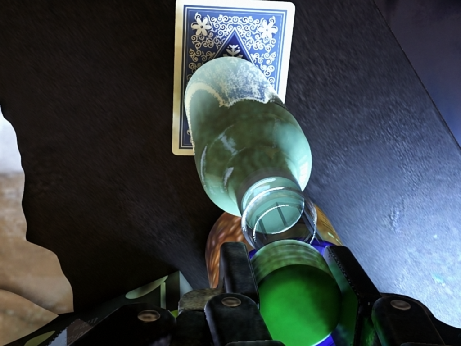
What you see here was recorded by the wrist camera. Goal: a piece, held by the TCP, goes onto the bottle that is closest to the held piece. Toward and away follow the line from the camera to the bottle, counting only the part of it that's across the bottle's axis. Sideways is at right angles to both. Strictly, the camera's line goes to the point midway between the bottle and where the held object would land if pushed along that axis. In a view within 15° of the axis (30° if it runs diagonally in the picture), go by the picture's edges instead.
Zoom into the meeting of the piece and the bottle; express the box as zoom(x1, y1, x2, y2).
zoom(160, 160, 330, 330)
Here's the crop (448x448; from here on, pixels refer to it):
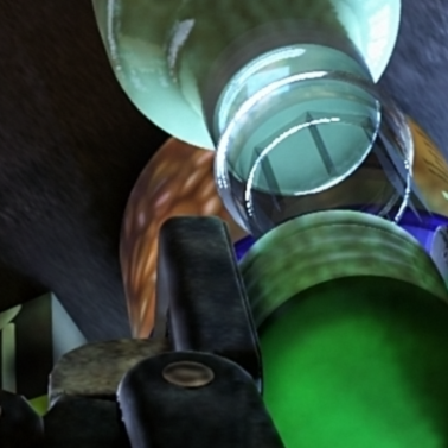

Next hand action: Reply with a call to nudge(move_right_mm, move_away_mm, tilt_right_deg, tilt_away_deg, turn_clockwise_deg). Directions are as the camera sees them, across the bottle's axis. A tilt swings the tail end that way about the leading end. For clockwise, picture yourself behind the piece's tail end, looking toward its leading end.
nudge(4.7, -3.0, 0, 12, 0)
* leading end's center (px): (333, 316)
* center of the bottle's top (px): (347, 240)
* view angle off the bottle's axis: 36 deg
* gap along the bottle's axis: 8 mm
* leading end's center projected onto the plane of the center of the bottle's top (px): (317, 274)
